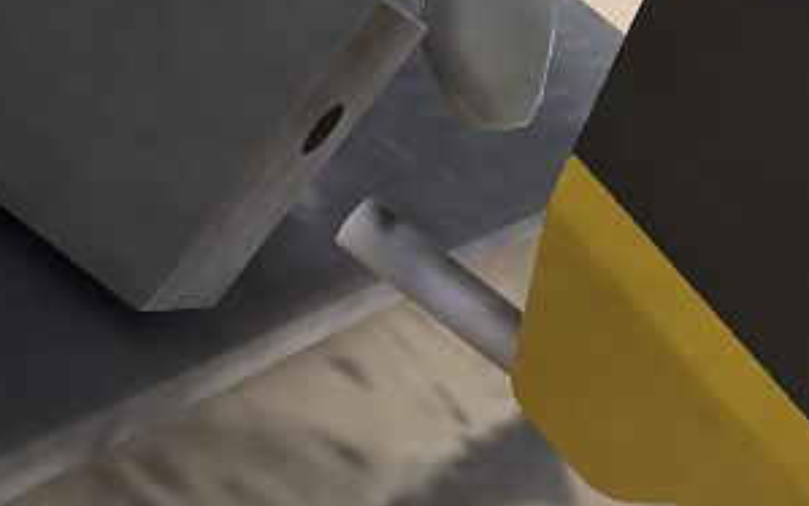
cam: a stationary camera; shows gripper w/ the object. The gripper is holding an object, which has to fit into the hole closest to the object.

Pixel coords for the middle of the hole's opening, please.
(323, 129)
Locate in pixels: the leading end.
(355, 219)
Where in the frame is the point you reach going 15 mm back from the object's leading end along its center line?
(477, 314)
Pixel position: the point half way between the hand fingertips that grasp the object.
(568, 432)
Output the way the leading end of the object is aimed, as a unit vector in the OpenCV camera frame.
[-0.79, -0.61, -0.04]
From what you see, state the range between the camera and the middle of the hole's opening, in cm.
18.9 cm
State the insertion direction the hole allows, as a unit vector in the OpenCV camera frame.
[-0.79, -0.62, -0.02]
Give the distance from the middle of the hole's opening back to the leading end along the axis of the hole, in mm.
9.4 mm
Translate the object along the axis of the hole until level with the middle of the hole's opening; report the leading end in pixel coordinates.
(278, 159)
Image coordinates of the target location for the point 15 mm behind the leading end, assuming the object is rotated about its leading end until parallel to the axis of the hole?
(477, 315)
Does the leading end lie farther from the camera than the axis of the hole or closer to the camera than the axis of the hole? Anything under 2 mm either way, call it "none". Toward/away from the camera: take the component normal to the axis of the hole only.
Closer
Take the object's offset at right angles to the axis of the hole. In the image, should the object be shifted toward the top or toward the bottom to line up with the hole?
Toward the top
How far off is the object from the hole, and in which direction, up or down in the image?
5.0 mm down
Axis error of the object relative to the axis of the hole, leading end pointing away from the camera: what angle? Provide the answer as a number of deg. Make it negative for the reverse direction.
-0.7
